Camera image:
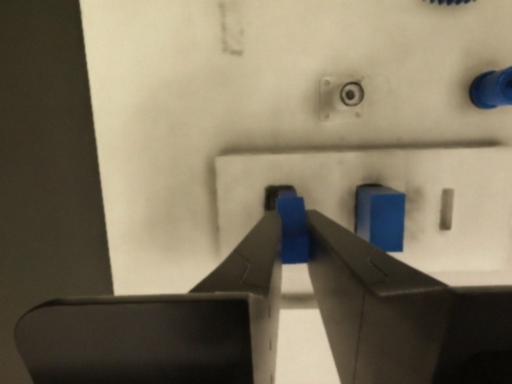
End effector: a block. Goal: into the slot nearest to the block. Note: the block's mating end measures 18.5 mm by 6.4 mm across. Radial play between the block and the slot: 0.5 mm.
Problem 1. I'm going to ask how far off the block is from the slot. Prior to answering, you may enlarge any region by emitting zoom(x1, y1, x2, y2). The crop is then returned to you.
zoom(220, 160, 330, 270)
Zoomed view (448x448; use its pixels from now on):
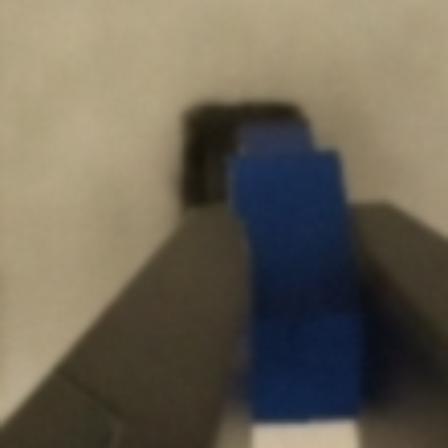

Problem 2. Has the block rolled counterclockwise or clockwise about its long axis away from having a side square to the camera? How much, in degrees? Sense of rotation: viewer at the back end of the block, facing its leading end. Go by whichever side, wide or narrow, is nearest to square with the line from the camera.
clockwise, 7°

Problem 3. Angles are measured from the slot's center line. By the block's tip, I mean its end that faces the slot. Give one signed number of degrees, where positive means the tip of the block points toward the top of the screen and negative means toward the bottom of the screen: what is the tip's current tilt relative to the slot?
14

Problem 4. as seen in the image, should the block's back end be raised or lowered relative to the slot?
it should be raised.

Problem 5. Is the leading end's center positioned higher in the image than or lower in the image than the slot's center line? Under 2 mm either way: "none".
higher

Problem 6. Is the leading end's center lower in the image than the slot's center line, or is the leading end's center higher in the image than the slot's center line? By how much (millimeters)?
higher, 2.7 mm

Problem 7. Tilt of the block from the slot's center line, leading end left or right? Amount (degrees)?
left, 1°

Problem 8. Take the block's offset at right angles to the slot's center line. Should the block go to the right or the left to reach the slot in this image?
The left

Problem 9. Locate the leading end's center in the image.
[276, 209]

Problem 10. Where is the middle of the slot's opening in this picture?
[244, 224]

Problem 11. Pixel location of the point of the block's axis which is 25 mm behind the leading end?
[302, 359]

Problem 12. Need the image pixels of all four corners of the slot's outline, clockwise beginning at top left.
[203, 128], [281, 126], [283, 318], [208, 320]

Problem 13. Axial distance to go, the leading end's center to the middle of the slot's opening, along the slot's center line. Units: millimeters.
Hard to tell when looking along the axis: probably 0 to 9 mm. A look from the side would help.

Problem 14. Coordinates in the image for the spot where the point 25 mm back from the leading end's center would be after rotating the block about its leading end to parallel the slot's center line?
[300, 287]

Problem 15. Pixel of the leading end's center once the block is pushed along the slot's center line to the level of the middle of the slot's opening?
[272, 198]
